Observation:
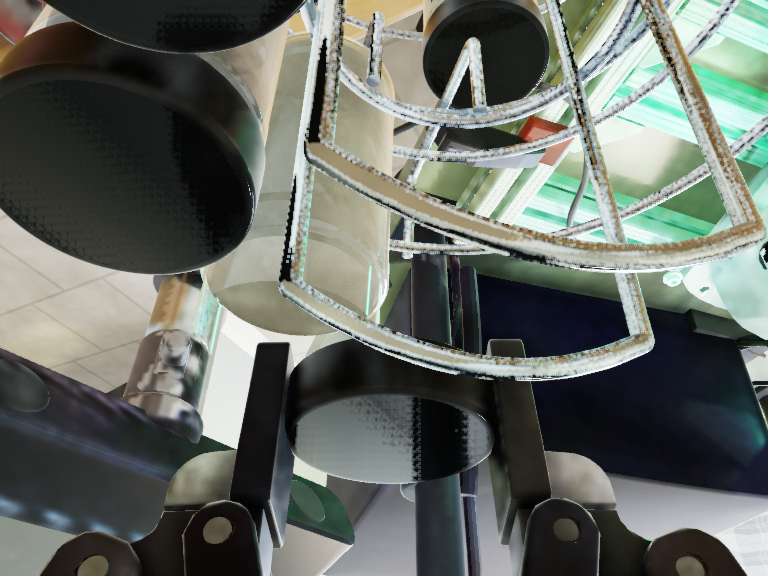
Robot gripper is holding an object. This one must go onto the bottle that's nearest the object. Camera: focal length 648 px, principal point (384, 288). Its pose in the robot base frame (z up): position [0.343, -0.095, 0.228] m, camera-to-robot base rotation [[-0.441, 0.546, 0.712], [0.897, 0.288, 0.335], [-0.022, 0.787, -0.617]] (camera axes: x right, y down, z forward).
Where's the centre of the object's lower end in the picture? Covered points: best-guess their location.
(390, 391)

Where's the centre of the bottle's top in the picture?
(294, 291)

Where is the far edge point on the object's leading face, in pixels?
(381, 436)

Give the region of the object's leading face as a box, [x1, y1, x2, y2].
[288, 334, 493, 436]

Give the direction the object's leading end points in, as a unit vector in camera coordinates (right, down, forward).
[0.01, -0.78, 0.62]

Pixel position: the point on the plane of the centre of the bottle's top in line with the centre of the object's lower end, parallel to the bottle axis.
(391, 315)

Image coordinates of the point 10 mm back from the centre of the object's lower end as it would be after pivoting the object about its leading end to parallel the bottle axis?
(389, 433)

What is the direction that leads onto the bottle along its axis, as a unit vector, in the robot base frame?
[0.00, 0.00, -1.00]

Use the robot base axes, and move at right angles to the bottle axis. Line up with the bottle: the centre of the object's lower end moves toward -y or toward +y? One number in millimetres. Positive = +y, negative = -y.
-24.2

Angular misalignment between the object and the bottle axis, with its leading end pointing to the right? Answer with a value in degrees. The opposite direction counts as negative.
0

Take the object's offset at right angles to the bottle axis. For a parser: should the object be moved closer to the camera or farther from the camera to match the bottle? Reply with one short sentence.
It should be moved closer to the camera.

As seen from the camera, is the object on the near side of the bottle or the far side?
far

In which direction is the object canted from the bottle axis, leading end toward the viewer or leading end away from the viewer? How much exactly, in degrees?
0°

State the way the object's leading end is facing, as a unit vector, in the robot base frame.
[0.01, -0.01, -1.00]
